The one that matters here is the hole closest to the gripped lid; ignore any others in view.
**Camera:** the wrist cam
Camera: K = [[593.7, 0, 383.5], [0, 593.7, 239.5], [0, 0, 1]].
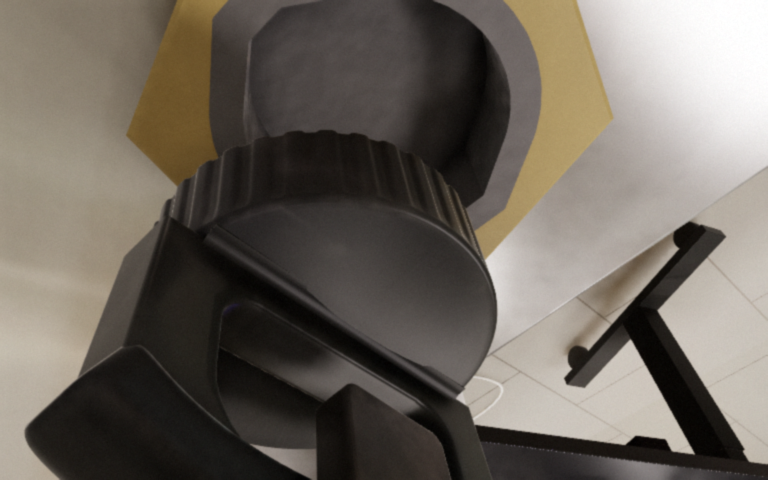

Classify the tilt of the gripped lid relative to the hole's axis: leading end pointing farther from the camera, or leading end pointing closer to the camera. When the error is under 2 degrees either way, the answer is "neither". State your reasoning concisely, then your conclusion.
If it were straight, the gripped lid would be seen about 43° from end-on
It's seen about 40° from end-on
Its back end leans 43 - 40 = 3° closer to the camera, so its leading end points farther from the camera
=> farther
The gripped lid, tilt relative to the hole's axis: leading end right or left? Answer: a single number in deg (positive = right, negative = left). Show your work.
Leading end at (317,270)
30 mm back along its center line: (324,378)
If it were straight, that would be at (321,385)
The difference has a component of 4.2 px right
At about 5.62 px/mm, that's 4.2 / 5.62 = 0.7 mm
Its back end leans asin(0.7 / 30) = 1° that way, so its leading end points left
=> -1
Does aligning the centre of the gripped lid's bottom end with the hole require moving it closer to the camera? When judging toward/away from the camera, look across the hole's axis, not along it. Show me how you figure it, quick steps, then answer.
Leading end at (317,270), hole at (380,127)
Gap along the axis ≈ 43.7 mm
Pushed straight in, it lands at (313,160)
Its miss has a component of 25.5 px farther from the camera
Scale that way ≈ 3.2 px/mm
Offset = 25.5 / 3.2 = 8.0 mm
=> yes
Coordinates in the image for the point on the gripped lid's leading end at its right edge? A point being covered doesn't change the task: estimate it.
(473,249)
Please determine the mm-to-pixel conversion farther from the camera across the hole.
3.3
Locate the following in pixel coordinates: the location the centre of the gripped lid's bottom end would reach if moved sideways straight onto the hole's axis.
(401,232)
